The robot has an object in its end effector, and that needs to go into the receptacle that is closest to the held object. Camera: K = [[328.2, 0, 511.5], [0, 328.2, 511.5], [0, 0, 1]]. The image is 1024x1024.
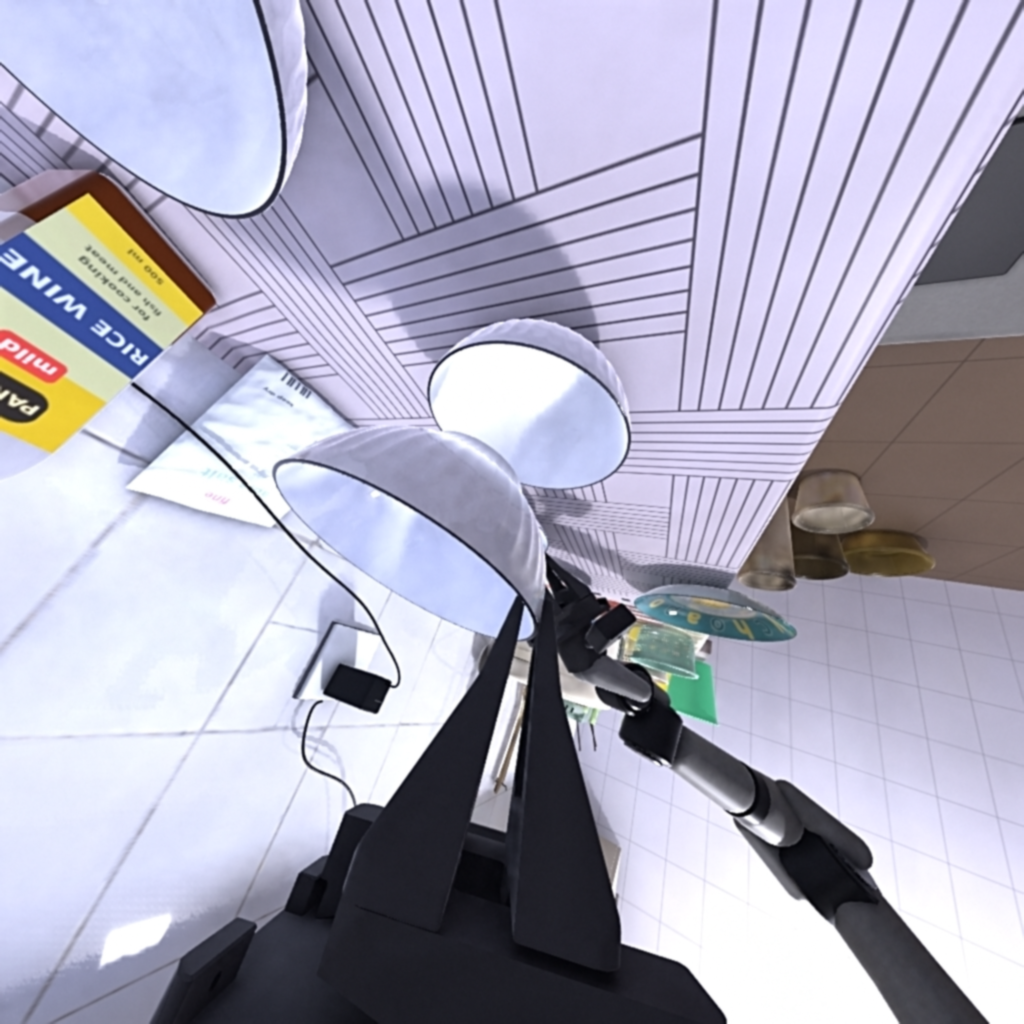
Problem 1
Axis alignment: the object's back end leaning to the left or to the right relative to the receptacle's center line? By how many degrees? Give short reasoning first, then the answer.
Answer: Leading end at (472, 476)
50 mm back along its center line: (413, 558)
If it were straight, that would be at (431, 570)
The difference has a component of 20.4 px to the left
At about 2.39 px/mm, that's 20.4 / 2.39 = 8.5 mm
Its back end leans asin(8.5 / 50) = 10° that way, so its leading end points to the right
Answer: Left, 10 degrees
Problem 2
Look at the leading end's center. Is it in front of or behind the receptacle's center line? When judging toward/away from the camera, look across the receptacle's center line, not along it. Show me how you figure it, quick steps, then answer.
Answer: Leading end at (472, 476), receptacle at (523, 434)
Gap along the axis ≈ 40.8 mm
Pushed straight in, it lands at (498, 414)
Its miss has a component of 8.4 px toward the viewer
Scale that way ≈ 1.12 px/mm
Offset = 8.4 / 1.12 = 7.5 mm
Answer: In front
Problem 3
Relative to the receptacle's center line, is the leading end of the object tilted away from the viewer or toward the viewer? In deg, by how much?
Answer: Away, 7 degrees
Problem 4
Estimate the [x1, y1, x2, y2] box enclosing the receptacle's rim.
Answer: [430, 345, 626, 488]
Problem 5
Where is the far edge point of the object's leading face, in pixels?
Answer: (463, 501)
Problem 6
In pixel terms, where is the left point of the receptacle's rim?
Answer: (429, 393)
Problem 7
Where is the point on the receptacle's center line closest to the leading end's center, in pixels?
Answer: (500, 494)
